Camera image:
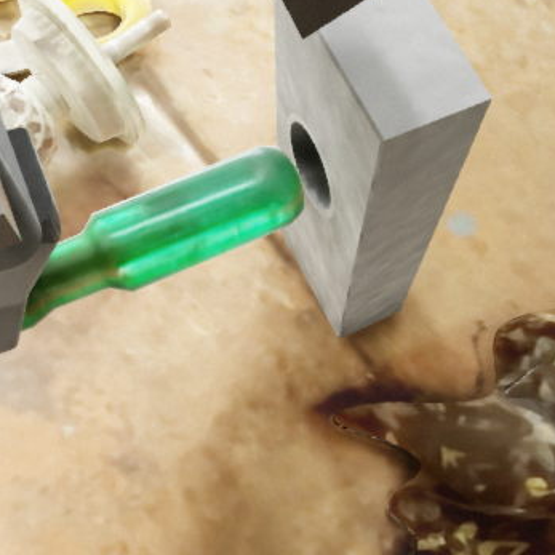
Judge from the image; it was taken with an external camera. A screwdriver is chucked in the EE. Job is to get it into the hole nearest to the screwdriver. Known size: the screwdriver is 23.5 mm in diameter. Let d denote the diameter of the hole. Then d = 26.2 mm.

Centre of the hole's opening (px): [310, 167]
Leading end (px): [296, 176]
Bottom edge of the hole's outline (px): [326, 211]
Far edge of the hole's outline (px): [299, 172]
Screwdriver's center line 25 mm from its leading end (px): [219, 208]
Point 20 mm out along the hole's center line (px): [247, 192]
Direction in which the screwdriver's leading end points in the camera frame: [0.86, -0.44, 0.24]
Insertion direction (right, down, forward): [0.88, -0.43, 0.21]
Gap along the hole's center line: 4 mm
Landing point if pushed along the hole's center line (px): [309, 172]
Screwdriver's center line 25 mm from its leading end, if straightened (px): [218, 207]

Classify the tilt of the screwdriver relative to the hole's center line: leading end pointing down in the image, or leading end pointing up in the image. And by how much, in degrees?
Up, 0.7°

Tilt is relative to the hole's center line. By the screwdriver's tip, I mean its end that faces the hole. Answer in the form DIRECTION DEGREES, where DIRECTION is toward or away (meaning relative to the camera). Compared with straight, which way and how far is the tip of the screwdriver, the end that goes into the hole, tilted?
away 2.1
